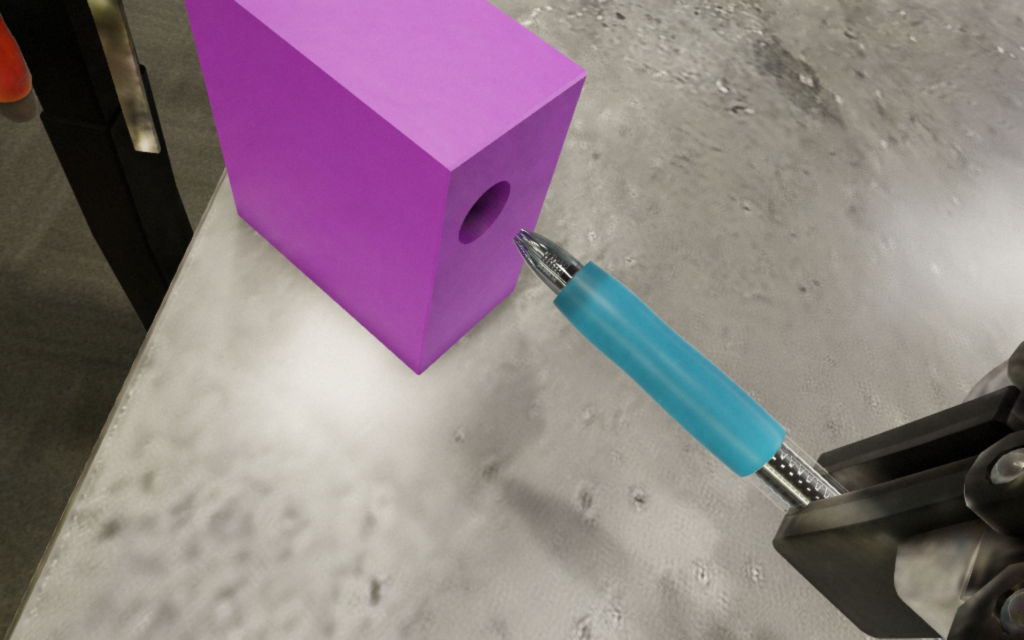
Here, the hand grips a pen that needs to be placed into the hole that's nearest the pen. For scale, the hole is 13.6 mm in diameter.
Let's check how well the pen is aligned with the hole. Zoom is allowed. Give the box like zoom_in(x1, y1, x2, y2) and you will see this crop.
zoom_in(430, 130, 740, 440)
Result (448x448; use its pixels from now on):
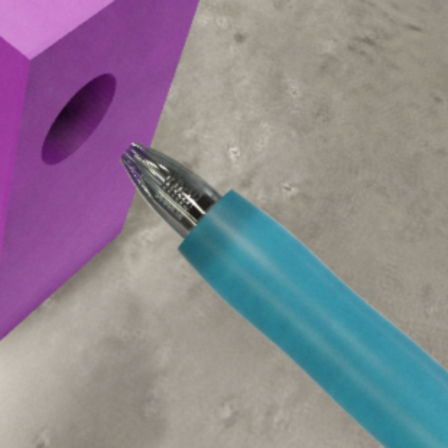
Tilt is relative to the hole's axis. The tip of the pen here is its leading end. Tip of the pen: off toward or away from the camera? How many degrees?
Toward, 7°
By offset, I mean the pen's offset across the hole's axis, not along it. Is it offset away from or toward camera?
Toward
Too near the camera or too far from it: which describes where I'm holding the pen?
Too near the camera.
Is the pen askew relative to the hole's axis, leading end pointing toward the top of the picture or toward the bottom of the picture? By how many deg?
Up, 3°
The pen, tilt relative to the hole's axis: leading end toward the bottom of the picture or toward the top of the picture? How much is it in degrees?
Up, 3°
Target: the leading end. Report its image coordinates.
(127, 150)
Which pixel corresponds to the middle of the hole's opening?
(79, 120)
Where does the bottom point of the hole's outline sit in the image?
(45, 164)
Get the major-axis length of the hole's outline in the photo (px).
112 px
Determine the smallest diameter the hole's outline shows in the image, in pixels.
38 px
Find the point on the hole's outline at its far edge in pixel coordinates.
(93, 131)
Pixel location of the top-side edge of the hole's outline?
(113, 75)
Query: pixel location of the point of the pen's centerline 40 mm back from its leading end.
(385, 379)
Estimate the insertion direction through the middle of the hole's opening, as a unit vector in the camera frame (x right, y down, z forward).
[-0.75, -0.62, 0.22]
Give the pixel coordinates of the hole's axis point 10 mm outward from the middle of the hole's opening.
(141, 169)
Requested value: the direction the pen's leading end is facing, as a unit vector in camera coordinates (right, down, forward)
[-0.74, -0.67, 0.10]
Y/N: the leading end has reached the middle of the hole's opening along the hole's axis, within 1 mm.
No
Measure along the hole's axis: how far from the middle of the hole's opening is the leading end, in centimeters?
0.8 cm
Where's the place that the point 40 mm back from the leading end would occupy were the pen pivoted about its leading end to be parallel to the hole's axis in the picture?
(402, 368)
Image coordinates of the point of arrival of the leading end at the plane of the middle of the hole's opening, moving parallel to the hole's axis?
(80, 112)
